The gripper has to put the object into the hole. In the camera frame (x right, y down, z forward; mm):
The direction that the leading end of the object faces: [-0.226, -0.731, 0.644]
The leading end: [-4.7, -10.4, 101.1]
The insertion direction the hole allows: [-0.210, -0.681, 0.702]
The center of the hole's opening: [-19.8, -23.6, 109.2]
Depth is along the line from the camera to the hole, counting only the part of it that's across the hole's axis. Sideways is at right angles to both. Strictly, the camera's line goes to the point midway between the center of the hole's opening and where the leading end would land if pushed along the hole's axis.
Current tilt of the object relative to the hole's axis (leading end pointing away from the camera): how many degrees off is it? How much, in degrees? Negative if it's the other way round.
-4
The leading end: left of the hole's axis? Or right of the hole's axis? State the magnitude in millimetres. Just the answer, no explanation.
11.2 mm right
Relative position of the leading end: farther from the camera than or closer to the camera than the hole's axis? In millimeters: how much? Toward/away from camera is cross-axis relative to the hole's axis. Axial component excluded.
5.0 mm farther
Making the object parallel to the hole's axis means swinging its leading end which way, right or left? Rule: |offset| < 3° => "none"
none
